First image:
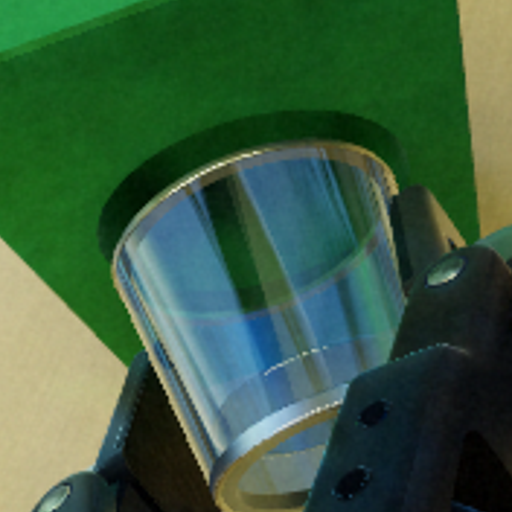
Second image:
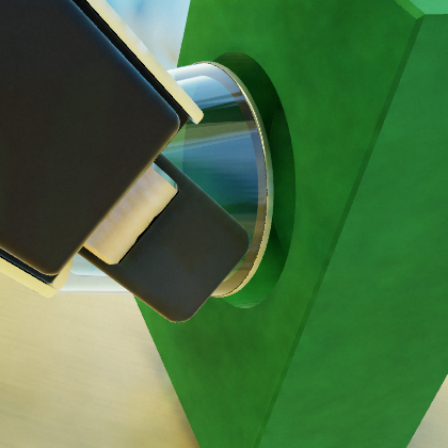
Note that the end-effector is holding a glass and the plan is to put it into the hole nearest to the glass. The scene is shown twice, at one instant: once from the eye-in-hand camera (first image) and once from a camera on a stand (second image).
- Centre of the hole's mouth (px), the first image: (255, 211)
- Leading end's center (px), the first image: (256, 237)
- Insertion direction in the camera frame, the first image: [-0.22, -0.80, 0.55]
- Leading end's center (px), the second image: (209, 180)
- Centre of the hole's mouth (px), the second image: (231, 181)
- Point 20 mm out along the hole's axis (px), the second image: (142, 187)
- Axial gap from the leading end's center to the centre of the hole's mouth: 4.7 mm
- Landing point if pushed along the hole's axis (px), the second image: (229, 179)
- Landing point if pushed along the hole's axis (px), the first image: (249, 213)

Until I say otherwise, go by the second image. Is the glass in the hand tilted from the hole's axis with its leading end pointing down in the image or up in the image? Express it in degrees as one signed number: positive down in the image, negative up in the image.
-1.1

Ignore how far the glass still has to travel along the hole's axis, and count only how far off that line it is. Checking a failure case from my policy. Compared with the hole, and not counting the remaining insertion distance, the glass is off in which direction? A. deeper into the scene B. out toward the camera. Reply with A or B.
A

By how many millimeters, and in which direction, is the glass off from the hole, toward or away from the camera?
1.0 mm away from the camera
